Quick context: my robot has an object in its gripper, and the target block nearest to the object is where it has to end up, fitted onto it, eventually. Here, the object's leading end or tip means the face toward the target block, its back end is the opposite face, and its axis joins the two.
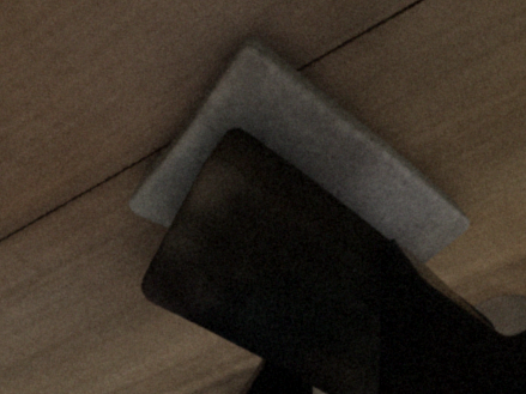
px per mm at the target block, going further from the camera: 2.0

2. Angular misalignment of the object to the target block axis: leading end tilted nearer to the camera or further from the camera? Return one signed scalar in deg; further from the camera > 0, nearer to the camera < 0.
+10

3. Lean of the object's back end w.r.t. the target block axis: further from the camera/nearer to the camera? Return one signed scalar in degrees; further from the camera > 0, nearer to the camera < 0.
-10
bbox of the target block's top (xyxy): [124, 44, 478, 316]
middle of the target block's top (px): (319, 220)
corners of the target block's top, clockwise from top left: (247, 44), (478, 227), (358, 316), (124, 211)

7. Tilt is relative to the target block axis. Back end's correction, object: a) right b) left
a

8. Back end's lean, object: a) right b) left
b
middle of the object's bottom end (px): (343, 280)
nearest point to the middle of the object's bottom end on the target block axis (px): (324, 248)
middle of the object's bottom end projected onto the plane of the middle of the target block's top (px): (337, 251)
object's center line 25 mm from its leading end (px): (350, 340)

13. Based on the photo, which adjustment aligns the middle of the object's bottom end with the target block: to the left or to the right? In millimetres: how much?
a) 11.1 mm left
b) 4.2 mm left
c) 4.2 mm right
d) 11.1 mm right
b

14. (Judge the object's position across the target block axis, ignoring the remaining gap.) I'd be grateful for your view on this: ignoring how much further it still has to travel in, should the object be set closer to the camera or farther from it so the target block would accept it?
closer
